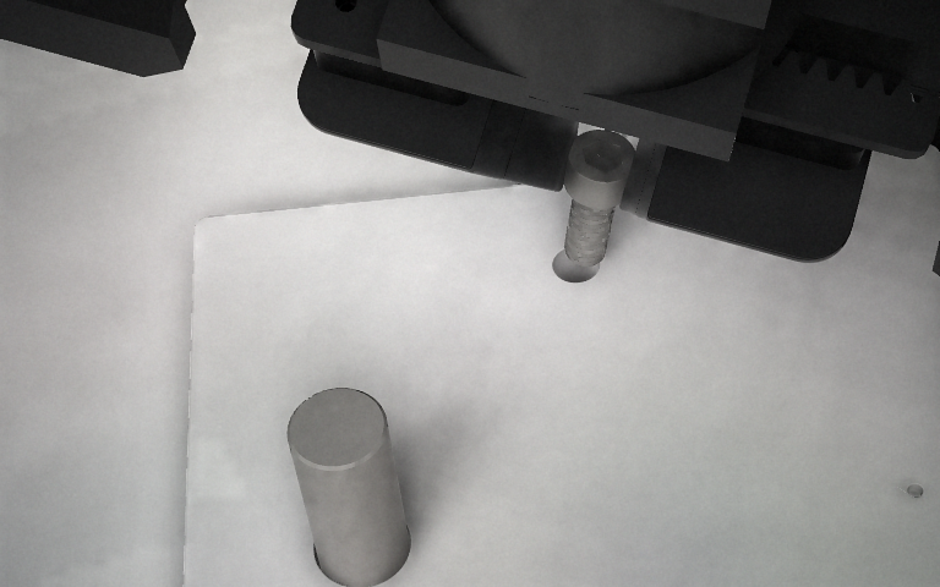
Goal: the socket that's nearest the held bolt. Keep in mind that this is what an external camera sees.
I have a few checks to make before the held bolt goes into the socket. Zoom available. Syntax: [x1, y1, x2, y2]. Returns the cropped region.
[490, 110, 680, 300]
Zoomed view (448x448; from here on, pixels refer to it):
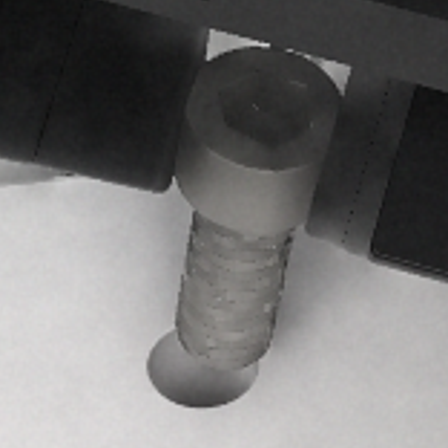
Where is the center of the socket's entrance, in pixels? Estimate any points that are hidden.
(203, 363)
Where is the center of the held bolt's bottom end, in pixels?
(223, 329)
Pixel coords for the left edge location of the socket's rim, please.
(148, 366)
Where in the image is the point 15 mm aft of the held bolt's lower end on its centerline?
(245, 214)
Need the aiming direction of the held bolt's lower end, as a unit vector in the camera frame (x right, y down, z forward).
[-0.07, 0.59, 0.80]
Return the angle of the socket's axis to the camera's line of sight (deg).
40
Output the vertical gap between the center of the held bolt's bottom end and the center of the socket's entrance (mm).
0.6
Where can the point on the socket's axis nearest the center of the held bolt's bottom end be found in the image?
(202, 358)
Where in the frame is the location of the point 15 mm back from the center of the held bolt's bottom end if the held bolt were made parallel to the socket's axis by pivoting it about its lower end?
(218, 207)
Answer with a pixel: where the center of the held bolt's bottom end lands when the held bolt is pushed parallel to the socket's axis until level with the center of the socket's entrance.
(223, 335)
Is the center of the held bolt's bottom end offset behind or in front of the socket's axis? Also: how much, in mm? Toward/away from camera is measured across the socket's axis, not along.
3.0 mm behind
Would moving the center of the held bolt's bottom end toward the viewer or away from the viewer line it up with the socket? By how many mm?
3.0 mm toward
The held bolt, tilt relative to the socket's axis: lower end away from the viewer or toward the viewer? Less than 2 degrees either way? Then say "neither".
away
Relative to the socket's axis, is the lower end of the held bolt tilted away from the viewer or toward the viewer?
away
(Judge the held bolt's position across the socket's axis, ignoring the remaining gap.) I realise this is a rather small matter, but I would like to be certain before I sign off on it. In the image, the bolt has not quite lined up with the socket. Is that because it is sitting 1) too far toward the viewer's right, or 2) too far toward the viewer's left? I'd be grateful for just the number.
1
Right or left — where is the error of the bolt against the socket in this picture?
Right
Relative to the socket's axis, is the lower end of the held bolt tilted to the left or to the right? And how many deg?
8 degrees left
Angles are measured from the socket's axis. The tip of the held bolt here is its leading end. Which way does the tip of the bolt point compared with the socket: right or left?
Left
